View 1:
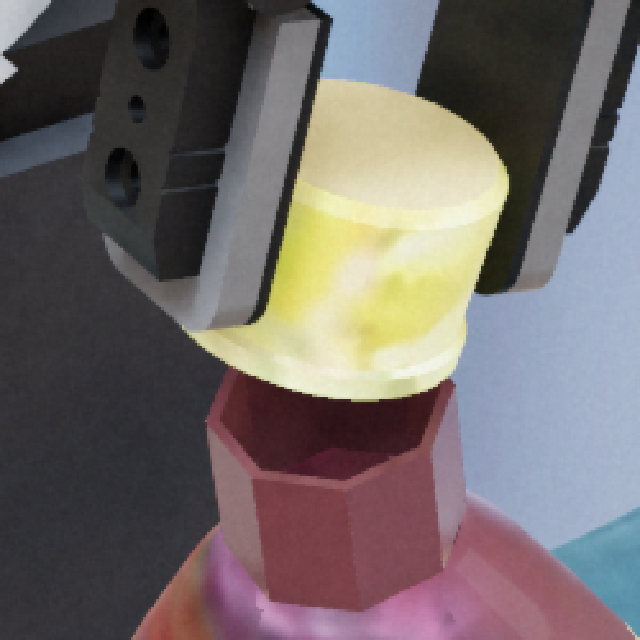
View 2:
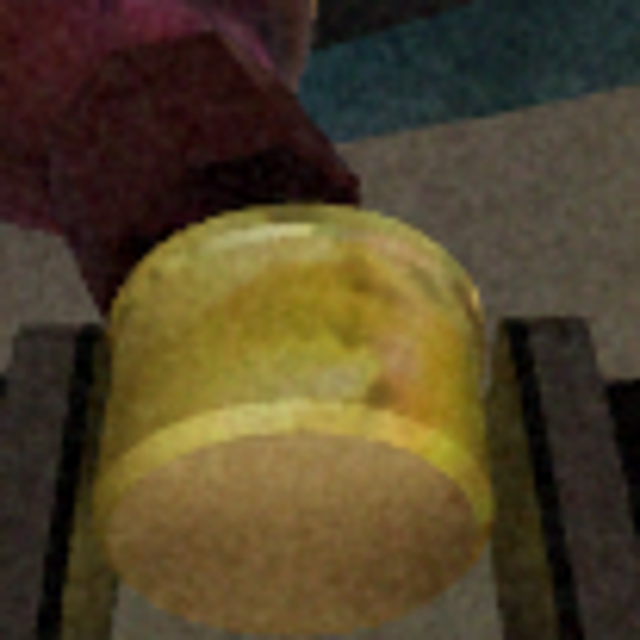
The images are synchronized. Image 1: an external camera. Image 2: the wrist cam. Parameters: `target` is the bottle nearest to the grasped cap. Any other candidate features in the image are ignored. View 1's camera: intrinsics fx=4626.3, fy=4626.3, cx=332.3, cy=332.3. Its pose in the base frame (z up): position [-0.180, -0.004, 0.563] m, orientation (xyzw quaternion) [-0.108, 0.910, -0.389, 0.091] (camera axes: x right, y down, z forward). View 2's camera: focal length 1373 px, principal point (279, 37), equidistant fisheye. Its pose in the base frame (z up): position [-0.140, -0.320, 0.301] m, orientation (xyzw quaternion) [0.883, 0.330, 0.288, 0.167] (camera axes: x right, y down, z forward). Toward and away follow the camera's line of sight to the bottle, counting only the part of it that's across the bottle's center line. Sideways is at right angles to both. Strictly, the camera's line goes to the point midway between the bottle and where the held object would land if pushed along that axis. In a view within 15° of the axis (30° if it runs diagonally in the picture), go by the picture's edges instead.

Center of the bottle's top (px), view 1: (329, 402)
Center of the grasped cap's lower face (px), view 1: (311, 320)
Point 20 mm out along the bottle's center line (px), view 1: (314, 268)
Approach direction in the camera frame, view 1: [0.08, 0.73, 0.68]
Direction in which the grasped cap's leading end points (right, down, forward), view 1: [-0.26, 0.84, 0.48]
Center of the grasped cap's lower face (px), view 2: (296, 340)
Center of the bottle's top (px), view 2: (235, 255)
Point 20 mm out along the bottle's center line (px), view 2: (323, 396)
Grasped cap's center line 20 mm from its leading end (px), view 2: (298, 518)
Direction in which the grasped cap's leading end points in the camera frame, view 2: [0.00, -0.54, 0.84]
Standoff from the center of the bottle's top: 12.5 mm
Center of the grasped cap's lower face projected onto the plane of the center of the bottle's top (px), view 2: (243, 255)
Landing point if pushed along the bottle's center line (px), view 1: (321, 403)
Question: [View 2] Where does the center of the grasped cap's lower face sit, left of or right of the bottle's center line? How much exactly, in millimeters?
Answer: Right, 0.6 mm
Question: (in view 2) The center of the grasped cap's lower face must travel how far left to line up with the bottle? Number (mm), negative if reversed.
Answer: 0.6
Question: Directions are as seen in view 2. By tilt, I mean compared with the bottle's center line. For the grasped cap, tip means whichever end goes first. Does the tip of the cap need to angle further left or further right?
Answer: Further left
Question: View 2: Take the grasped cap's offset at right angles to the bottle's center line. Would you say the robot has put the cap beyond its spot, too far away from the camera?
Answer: Yes
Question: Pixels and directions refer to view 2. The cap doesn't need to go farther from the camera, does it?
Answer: No, it doesn't.
